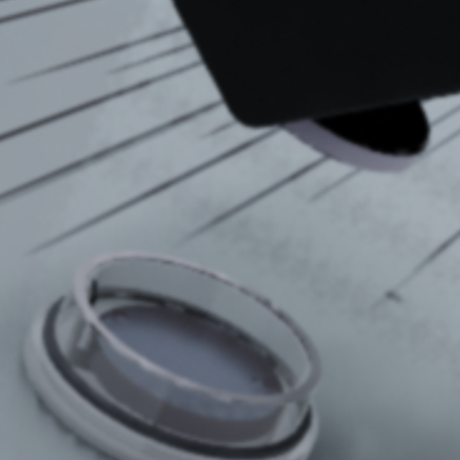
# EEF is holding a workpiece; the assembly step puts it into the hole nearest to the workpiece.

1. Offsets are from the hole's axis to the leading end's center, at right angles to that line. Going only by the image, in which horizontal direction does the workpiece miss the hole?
Rightward
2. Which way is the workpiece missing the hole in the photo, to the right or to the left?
It's missing it to the right.
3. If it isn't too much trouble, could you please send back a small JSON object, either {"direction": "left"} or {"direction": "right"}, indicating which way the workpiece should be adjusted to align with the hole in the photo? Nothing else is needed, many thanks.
{"direction": "left"}
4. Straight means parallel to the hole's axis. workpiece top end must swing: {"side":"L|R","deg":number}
{"side":"L","deg":9}
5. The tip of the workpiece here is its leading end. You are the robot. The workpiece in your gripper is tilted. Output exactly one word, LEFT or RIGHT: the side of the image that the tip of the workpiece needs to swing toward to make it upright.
RIGHT
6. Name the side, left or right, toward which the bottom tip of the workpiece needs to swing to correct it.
right
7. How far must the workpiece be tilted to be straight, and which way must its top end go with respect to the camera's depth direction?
6 degrees, top end away from the camera
